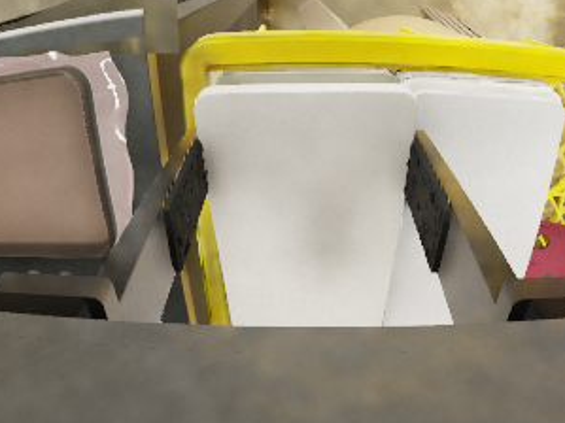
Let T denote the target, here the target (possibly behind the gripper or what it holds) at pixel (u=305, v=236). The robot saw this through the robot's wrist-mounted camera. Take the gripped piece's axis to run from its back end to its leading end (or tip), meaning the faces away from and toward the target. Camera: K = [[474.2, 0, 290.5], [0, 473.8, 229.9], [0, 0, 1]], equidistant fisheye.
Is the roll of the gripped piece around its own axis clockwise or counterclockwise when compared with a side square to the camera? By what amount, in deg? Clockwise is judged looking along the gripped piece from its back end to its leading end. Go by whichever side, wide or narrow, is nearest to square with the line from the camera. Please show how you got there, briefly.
Across its leading end, its midline runs from [220, 254] to [392, 253]
Square to the camera, that would run from [220, 254] to [392, 254]
So it's rolled about 0°
Answer: 0°
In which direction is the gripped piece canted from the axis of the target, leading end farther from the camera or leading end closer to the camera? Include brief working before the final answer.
If it were straight, the gripped piece would be seen about 35° from end-on
It's seen about 46° from end-on
Its back end leans 46 - 35 = 11° farther from the camera, so its leading end points closer to the camera
Answer: closer
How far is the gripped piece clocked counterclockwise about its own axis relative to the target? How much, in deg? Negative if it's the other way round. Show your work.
Across its leading end, its midline runs from [220, 254] to [392, 253]
Matched to the target, that would run from [220, 253] to [392, 254]
So it's rolled about 1° counterclockwise
Answer: +1
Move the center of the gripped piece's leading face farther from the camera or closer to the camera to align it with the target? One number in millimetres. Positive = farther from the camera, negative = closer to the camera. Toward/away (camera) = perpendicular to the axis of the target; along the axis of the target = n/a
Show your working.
Leading end at [306, 254], target at [305, 236]
Gap along the axis ≈ 16.9 mm
Pushed straight on, it lands at [305, 233]
Its miss has a component of 3.0 px closer to the camera
Scale that way ≈ 1.84 px/mm
Offset = 3.0 / 1.84 = 1.6 mm
Answer: +1.6
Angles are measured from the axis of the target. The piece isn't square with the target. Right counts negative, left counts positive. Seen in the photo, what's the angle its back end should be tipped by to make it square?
-2°
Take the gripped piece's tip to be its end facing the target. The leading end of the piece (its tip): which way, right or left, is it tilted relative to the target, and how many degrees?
Right, 2°
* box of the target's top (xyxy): [212, 72, 399, 352]
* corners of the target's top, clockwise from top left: [212, 73], [399, 72], [370, 350], [239, 352]
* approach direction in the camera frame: [0.00, -0.53, 0.85]
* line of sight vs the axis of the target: 33°
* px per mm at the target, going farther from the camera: 1.8
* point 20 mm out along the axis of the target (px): [307, 261]
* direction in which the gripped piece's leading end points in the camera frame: [0.02, -0.68, 0.73]
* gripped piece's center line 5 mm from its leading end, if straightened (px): [306, 261]
